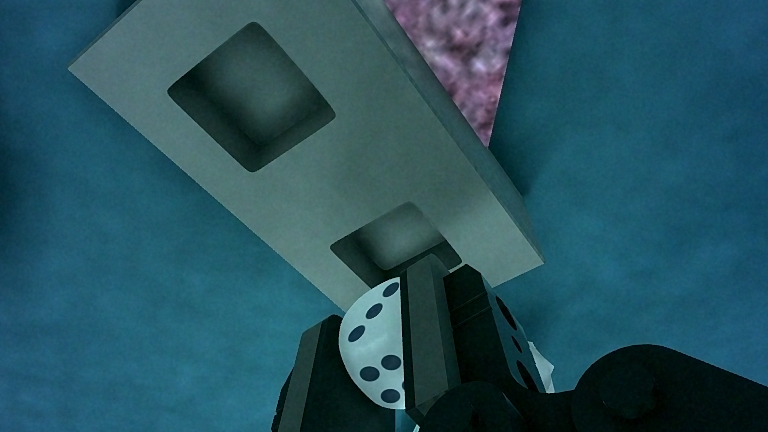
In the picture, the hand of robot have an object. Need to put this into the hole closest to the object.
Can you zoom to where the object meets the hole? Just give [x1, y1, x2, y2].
[260, 122, 570, 432]
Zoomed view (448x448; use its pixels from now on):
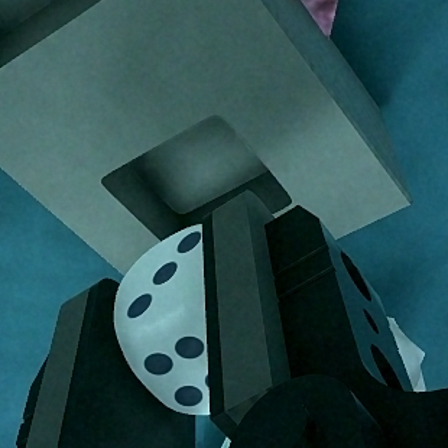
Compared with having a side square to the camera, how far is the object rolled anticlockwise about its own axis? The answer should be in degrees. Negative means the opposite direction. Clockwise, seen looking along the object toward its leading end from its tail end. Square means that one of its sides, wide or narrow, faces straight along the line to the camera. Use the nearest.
31.4
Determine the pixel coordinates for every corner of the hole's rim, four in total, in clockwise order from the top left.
(96, 180), (218, 110), (296, 202), (180, 260)
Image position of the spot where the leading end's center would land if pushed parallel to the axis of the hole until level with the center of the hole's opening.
(196, 190)
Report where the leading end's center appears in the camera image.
(200, 276)
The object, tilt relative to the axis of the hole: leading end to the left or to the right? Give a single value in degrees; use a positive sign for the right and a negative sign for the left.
-0.6
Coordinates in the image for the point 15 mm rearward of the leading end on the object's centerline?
(205, 347)
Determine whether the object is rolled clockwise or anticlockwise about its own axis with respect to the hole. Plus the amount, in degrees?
Clockwise, 0.6°
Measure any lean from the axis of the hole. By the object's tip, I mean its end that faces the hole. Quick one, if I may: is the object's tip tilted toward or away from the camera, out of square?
Away
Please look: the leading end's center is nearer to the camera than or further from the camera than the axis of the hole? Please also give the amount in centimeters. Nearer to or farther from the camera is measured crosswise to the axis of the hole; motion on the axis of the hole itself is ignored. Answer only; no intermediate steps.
Nearer, 0.03 cm
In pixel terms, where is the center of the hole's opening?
(198, 191)
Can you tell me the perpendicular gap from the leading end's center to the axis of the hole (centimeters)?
0.04 cm
